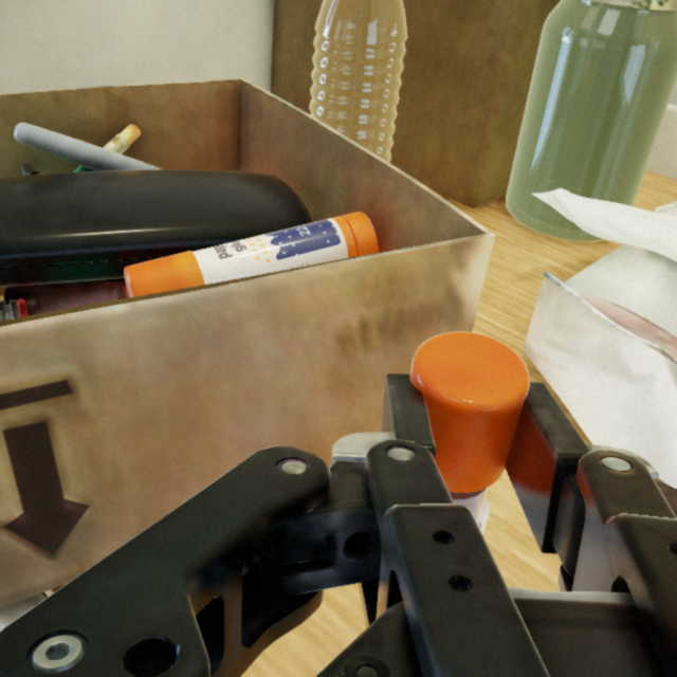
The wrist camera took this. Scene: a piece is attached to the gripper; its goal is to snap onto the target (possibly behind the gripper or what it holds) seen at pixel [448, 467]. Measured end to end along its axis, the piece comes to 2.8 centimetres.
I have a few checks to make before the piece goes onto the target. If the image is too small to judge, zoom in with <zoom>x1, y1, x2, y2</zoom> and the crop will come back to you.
<zoom>360, 330, 570, 540</zoom>
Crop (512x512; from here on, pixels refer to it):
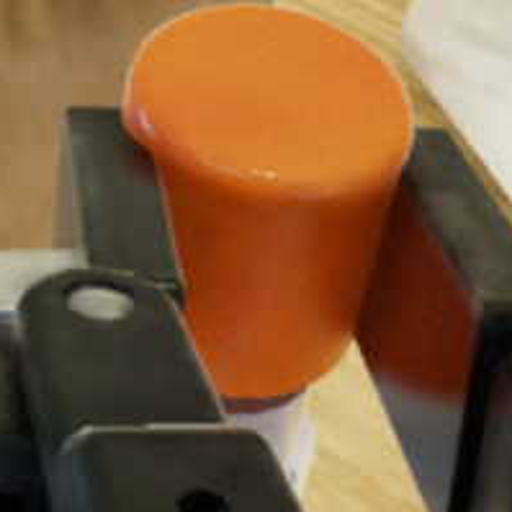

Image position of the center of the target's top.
(215, 336)

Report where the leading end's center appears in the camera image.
(224, 293)

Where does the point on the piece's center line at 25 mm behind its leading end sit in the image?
(268, 110)

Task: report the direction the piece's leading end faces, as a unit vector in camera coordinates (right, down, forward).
[-0.06, 0.77, 0.64]

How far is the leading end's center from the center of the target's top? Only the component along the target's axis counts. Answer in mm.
5.9 mm

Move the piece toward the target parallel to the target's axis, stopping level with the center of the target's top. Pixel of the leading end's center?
(214, 336)

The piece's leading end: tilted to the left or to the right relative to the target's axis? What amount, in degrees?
0°

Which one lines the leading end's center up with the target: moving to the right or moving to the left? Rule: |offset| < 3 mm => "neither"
neither

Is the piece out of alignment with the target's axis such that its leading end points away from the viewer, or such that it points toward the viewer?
Away

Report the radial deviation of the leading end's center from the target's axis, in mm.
0.1 mm
